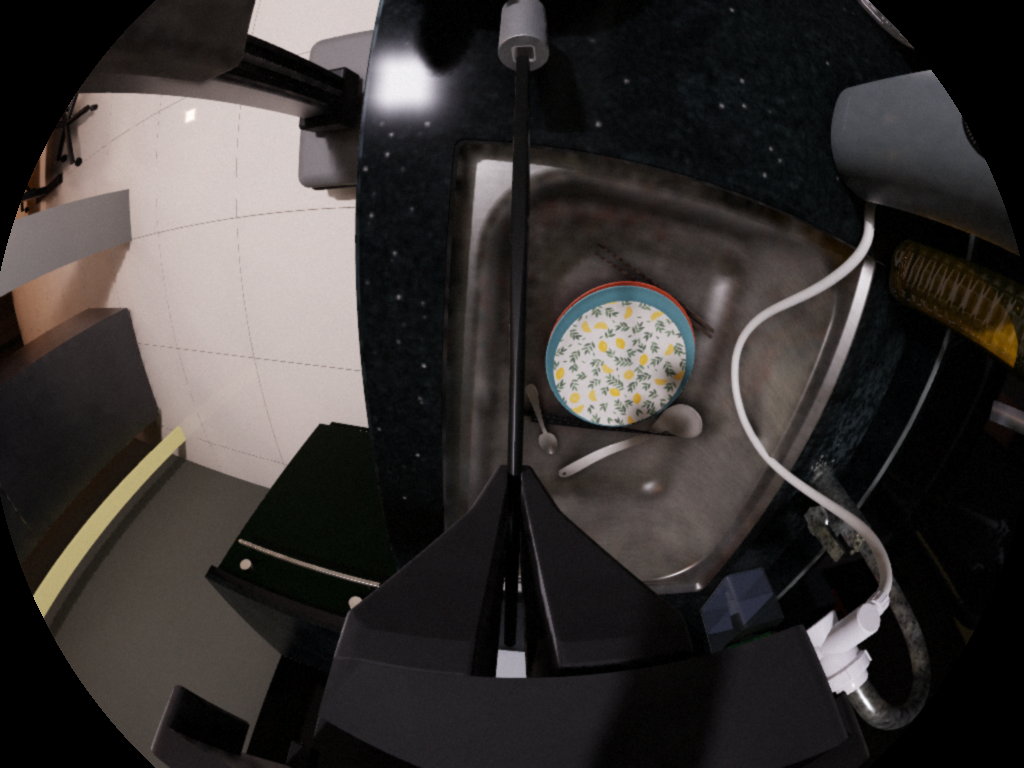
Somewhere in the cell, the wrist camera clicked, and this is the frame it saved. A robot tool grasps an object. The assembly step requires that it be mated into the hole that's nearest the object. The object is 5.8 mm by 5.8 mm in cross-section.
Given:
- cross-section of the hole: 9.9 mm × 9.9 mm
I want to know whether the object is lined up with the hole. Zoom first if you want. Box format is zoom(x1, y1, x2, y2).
zoom(500, 10, 600, 110)
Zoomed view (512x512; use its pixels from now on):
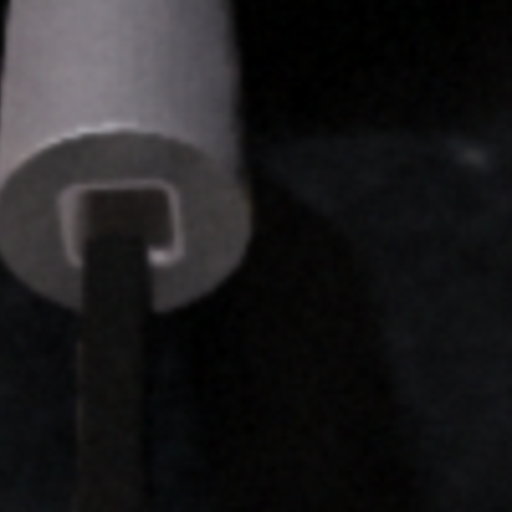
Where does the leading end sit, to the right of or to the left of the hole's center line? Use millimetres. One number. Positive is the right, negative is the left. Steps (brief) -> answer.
Leading end at (117,254), hole at (121,225)
Gap along the axis ≈ 11.5 mm
Pushed straight in, it lands at (118,195)
Its miss has a component of 3.2 px to the left
Scale that way ≈ 10.43 px/mm
Offset = 3.2 / 10.43 = 0.3 mm
=> -0.3
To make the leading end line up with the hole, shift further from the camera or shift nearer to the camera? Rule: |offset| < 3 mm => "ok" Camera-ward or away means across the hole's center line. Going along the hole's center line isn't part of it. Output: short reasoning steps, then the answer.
Leading end at (117,254), hole at (121,225)
Gap along the axis ≈ 11.5 mm
Pushed straight in, it lands at (118,195)
Its miss has a component of 30.3 px nearer to the camera
Scale that way ≈ 7.54 px/mm
Offset = 30.3 / 7.54 = 4.0 mm
=> further
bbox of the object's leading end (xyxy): [80, 227, 154, 281]
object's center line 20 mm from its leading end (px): (116,368)
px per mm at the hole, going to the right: 10.3
